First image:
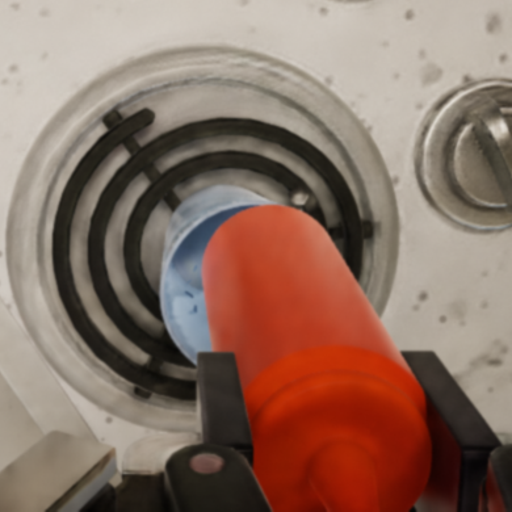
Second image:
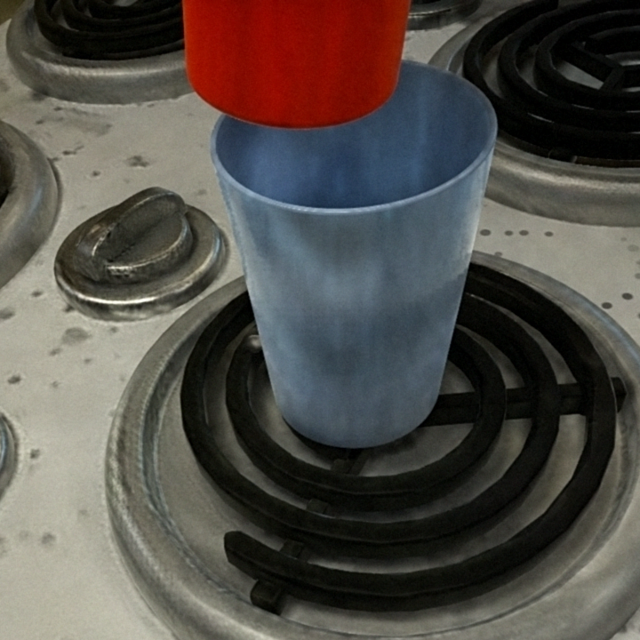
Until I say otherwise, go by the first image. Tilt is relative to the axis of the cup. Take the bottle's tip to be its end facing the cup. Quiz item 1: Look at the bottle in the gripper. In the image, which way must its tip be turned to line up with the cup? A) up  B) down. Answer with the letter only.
B
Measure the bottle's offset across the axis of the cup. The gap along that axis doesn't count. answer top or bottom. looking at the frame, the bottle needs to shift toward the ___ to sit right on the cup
bottom
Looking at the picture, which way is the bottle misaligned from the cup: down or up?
Up
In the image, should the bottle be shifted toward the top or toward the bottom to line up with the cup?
Toward the bottom
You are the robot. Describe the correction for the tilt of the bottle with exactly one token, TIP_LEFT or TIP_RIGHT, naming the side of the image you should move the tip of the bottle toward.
TIP_LEFT
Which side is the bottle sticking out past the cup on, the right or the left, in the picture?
right
